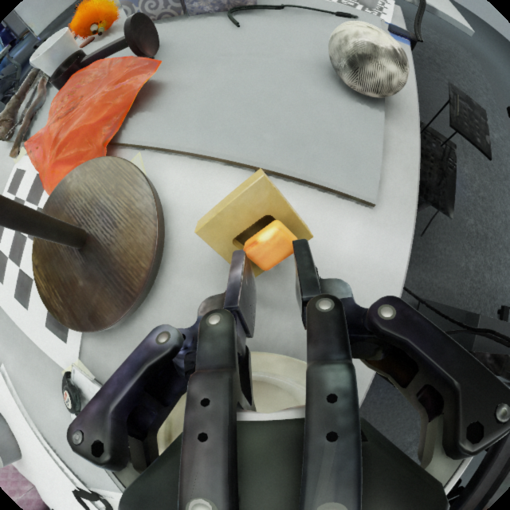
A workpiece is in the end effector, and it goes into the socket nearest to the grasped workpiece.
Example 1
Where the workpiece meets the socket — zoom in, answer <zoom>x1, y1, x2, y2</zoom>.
<zoom>210, 180, 350, 320</zoom>
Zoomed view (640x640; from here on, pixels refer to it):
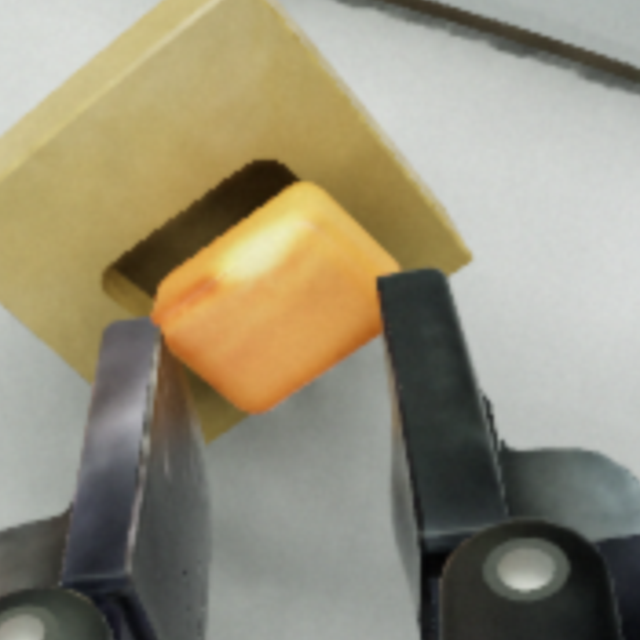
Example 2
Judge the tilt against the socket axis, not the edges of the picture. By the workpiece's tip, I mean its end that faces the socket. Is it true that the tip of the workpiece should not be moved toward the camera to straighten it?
No
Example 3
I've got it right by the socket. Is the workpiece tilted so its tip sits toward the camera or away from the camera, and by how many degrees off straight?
Tip away from the camera, 9°
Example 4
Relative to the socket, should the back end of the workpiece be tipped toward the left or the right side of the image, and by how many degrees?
Toward the right side, 3 degrees
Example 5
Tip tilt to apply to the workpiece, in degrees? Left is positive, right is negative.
+3°
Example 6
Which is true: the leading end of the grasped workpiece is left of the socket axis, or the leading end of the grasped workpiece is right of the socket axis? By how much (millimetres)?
4 mm right
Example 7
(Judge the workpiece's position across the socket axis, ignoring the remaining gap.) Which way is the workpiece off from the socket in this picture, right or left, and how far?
Right, 4 mm
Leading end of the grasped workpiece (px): (276, 274)
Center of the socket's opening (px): (237, 268)
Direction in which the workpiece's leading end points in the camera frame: [0.01, -0.43, 0.90]
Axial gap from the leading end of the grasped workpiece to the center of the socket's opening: 3 mm
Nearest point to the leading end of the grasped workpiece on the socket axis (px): (240, 282)
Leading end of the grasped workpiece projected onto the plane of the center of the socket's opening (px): (273, 260)
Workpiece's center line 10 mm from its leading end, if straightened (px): (289, 322)
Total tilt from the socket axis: 9 deg
